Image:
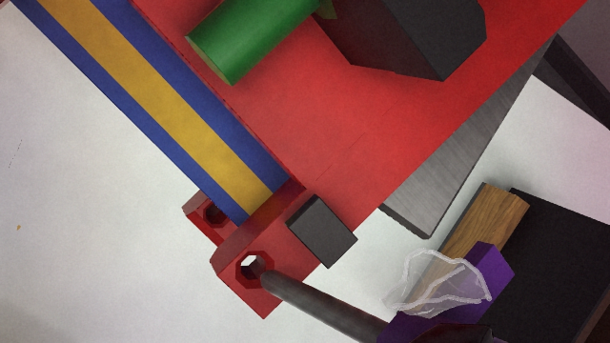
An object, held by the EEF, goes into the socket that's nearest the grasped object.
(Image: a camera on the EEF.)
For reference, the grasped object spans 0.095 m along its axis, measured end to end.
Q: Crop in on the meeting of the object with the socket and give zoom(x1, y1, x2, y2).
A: zoom(230, 220, 350, 340)
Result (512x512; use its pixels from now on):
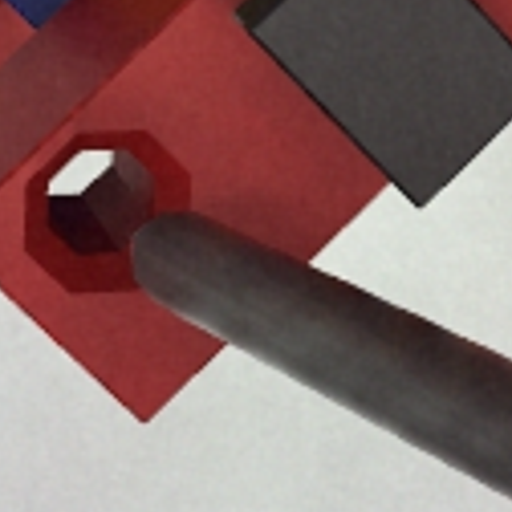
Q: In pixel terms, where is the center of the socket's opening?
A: [108, 212]
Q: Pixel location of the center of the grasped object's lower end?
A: [145, 241]
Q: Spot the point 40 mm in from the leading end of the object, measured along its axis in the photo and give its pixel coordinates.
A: [445, 394]
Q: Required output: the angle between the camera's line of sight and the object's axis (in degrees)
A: 27 degrees
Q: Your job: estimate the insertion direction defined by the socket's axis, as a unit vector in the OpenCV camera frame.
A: [-0.30, -0.21, 0.93]
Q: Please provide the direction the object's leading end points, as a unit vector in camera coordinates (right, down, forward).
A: [-0.46, -0.07, 0.88]
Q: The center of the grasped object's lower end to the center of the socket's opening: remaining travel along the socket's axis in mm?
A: 1.8 mm
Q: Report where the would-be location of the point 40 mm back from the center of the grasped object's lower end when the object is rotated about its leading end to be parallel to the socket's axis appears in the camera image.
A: [329, 504]
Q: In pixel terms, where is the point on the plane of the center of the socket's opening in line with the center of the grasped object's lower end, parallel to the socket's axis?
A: [138, 231]
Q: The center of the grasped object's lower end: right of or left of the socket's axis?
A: right
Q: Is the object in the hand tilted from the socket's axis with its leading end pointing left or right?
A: left
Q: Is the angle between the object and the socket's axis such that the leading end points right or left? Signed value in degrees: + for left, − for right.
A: 10
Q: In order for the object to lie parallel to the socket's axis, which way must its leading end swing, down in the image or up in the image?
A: up
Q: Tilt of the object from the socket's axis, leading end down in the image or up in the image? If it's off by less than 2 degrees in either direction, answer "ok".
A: down
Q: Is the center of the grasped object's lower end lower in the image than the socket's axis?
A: yes
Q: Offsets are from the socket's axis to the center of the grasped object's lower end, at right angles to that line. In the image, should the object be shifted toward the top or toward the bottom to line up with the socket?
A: Toward the top
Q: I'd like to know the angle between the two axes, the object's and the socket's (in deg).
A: 12 degrees
